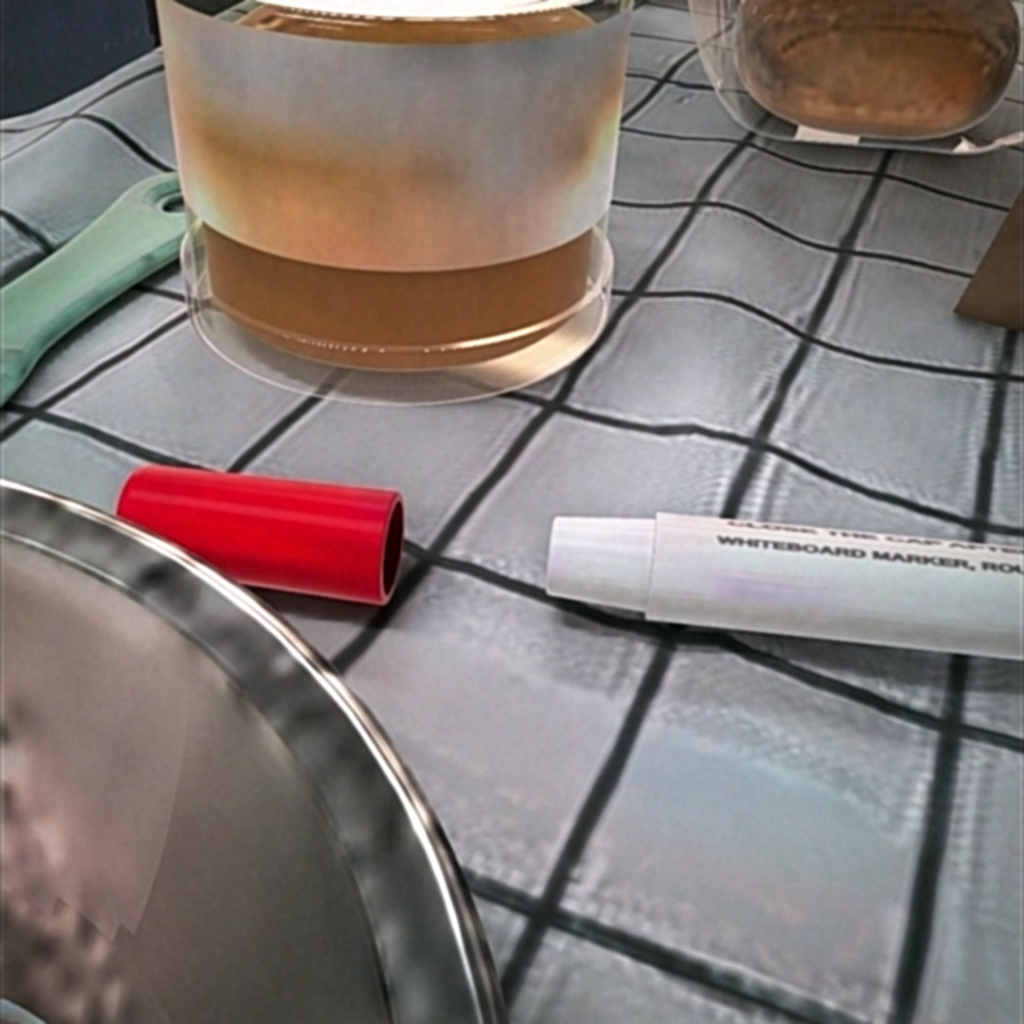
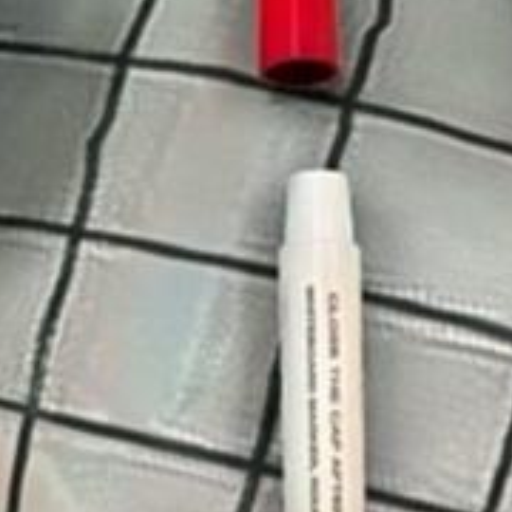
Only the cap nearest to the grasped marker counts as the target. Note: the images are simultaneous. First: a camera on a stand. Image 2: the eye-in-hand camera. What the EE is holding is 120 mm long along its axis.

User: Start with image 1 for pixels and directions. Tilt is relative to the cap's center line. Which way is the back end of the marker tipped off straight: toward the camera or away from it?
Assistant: The back end is tipped toward the camera.
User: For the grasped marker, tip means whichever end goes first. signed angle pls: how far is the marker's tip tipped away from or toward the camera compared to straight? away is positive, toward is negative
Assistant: +2°
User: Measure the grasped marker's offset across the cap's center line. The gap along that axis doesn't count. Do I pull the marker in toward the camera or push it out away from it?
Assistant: Pull it in toward the camera, 2 mm.
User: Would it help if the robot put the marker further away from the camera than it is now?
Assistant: No
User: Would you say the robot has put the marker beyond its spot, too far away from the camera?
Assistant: Yes
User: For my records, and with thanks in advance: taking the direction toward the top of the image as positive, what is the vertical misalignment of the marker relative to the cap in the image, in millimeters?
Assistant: +2 mm
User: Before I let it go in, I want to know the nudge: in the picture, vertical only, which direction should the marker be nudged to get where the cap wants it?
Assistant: Down
